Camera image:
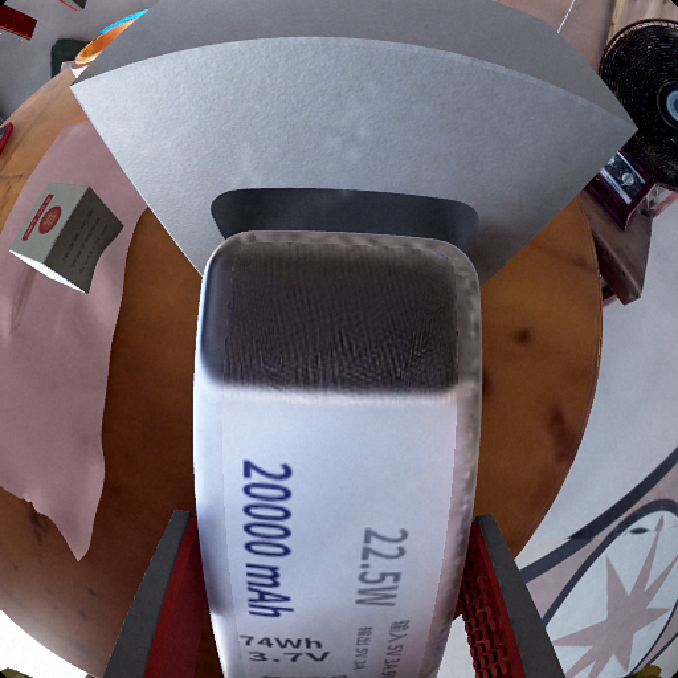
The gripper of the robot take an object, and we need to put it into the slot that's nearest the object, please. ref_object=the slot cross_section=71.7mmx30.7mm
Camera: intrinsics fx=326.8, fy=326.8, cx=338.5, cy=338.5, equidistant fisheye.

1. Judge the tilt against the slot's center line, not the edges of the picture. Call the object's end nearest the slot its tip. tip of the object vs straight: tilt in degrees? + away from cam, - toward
-8°

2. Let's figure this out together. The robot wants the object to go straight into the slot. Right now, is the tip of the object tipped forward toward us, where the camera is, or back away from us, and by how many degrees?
Forward toward us, 8 degrees.

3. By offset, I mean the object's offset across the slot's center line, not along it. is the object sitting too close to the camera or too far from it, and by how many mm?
too far from the camera, 2.6 mm

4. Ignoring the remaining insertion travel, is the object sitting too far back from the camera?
Yes.

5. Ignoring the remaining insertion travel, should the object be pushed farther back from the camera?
No.
